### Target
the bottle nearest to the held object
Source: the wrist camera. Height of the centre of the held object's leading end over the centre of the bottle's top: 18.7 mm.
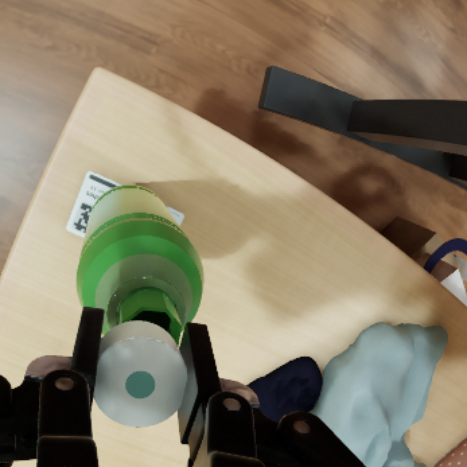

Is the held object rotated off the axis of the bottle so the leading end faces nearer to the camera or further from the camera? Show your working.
If it were straight, the held object would be seen about 31° from end-on
It's seen about 20° from end-on
Its back end leans 31 - 20 = 11° nearer to the camera, so its leading end points further from the camera
Final answer: further
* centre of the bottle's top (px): (150,335)
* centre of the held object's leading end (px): (136,361)
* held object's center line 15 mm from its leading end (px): (139,378)
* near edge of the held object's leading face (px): (129,320)
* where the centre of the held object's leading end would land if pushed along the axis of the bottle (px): (133,337)
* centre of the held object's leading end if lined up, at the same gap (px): (155,359)
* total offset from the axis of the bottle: 6.6 mm
